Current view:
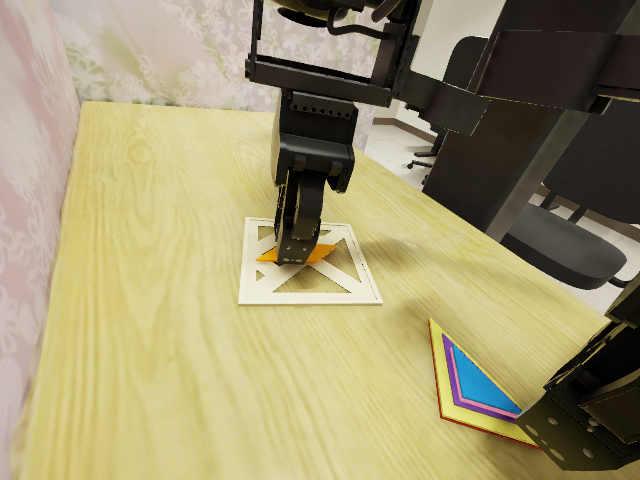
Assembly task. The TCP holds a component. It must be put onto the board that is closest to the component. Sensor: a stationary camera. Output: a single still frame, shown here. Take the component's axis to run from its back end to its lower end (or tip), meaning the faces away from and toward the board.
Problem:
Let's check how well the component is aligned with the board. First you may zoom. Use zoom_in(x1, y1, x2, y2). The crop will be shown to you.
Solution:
zoom_in(150, 130, 410, 390)
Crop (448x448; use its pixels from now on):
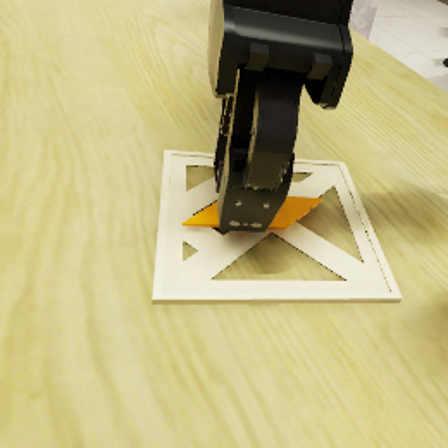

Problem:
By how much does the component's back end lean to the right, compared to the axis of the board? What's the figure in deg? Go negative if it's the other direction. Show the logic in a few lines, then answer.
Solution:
Lower end at [257, 212]
10 mm back along its center line: [260, 199]
If it were straight, that would be at [260, 199]
The difference has a component of 0.1 px to the right
At about 1.67 px/mm, that's 0.1 / 1.67 = 0.1 mm
Its back end leans asin(0.1 / 10) = 1° that way, so its lower end points to the left
So: 1

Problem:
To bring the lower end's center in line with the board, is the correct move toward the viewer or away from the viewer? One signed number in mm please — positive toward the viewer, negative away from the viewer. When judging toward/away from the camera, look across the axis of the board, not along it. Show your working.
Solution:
Lower end at [257, 212], board at [269, 217]
Gap along the axis ≈ 3.0 mm
Pushed straight on, it lands at [257, 216]
Its miss has a component of 0.9 px toward the viewer
Scale that way ≈ 1.03 px/mm
Offset = 0.9 / 1.03 = 0.9 mm
So: -0.9
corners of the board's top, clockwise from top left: [170, 155], [339, 166], [392, 295], [162, 295]
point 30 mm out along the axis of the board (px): [277, 178]
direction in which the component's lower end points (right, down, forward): [-0.19, 0.78, 0.59]
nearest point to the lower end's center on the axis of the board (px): [269, 213]
